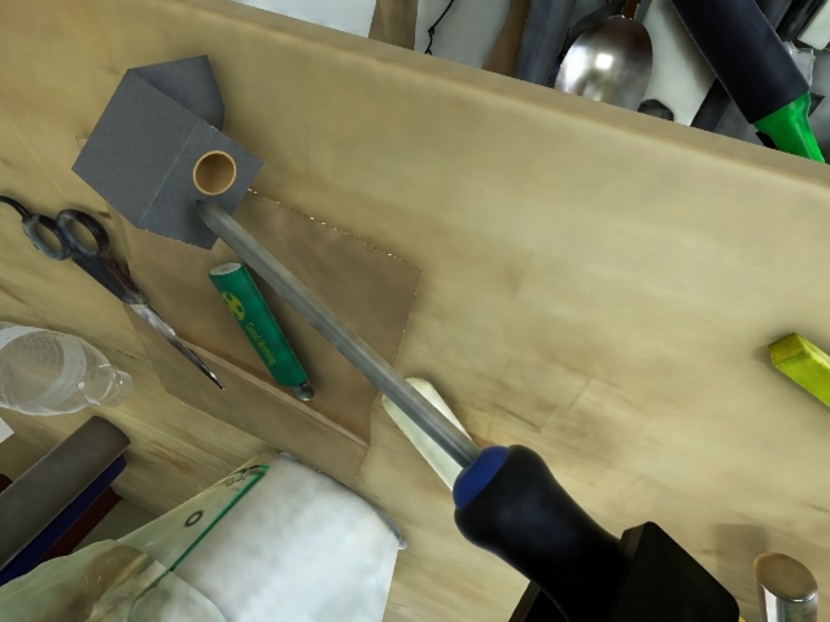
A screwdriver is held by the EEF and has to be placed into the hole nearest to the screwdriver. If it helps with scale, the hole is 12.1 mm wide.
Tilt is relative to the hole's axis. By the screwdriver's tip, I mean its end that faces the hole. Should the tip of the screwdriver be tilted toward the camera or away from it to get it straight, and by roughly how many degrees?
Away from the camera, 8.4°

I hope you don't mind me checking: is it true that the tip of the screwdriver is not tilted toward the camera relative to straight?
No

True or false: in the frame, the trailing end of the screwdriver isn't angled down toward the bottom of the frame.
False

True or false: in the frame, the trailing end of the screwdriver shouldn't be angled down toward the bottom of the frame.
True

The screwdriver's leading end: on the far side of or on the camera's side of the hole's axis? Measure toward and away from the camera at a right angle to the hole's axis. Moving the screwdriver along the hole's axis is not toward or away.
camera's side

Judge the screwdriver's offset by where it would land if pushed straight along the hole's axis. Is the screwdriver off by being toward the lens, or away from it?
Toward the lens, 2.7 mm.

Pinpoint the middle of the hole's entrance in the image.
(215, 173)

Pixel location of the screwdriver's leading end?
(197, 201)

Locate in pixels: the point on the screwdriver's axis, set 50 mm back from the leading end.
(319, 317)

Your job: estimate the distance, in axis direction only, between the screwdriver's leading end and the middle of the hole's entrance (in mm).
4.7 mm

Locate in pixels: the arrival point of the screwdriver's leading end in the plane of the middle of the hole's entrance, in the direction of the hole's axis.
(188, 193)

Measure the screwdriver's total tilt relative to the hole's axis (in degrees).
9.8°
